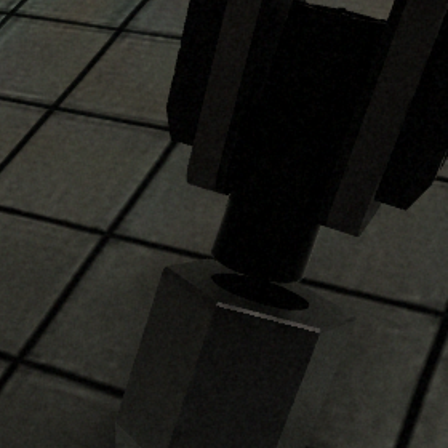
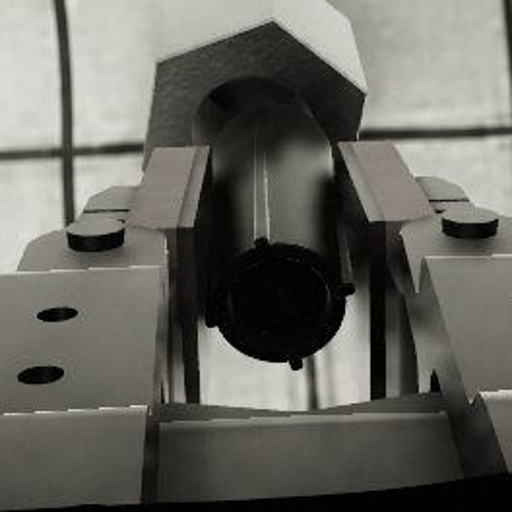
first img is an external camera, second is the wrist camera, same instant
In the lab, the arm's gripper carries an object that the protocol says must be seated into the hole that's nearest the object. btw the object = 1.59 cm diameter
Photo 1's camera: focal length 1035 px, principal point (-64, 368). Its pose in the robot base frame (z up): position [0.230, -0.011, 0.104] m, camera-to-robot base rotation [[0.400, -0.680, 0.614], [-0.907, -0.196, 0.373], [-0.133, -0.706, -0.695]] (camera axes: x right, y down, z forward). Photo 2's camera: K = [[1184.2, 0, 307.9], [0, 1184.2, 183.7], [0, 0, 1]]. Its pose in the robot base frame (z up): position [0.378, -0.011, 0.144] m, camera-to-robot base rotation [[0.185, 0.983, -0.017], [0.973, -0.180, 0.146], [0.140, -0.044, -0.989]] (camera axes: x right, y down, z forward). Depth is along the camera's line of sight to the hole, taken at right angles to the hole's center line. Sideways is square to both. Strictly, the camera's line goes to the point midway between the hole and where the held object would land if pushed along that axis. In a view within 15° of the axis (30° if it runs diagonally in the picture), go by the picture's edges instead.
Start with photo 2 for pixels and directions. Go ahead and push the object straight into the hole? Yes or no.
No. Swing the object's back end 4.7° further from the camera, pivoting on its leading end. Move the object 2.3 mm to the left and 2.4 mm nearer to the camera. Then slide it straight in.
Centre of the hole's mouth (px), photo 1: (260, 290)
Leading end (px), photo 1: (256, 264)
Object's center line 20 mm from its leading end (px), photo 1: (295, 150)
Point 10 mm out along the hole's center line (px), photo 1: (280, 234)
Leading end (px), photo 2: (272, 159)
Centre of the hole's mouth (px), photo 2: (253, 133)
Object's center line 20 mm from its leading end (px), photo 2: (275, 220)
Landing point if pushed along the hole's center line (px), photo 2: (271, 148)
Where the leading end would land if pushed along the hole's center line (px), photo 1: (249, 283)
